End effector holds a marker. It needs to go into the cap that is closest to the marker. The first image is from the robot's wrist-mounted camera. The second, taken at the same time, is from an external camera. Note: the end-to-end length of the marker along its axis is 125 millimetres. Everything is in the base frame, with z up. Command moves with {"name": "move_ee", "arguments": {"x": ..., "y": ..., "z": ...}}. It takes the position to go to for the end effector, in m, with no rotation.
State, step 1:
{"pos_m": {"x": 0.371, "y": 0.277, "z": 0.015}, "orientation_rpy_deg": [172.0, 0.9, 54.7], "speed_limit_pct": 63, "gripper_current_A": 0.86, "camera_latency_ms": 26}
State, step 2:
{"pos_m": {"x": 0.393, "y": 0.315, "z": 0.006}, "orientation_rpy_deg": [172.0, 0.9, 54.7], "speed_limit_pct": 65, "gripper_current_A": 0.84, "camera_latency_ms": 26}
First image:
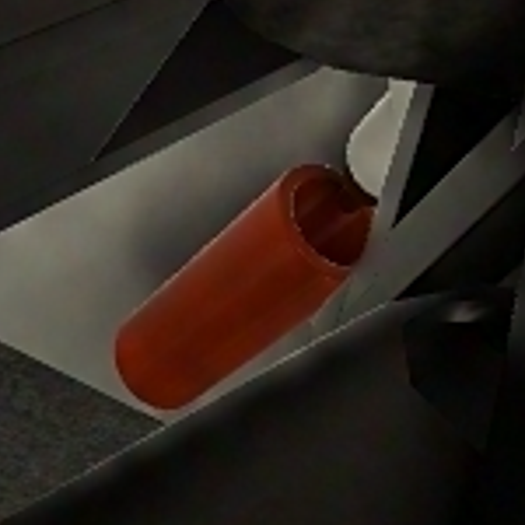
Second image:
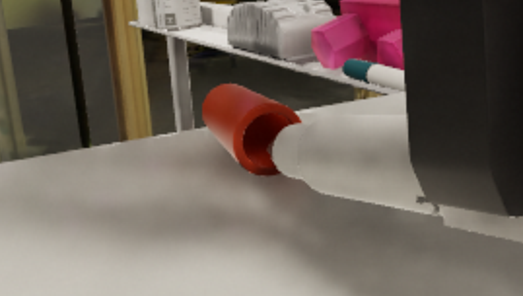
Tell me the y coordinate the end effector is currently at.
0.315 m
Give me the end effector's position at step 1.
{"x": 0.371, "y": 0.277, "z": 0.015}
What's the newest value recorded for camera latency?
26 ms
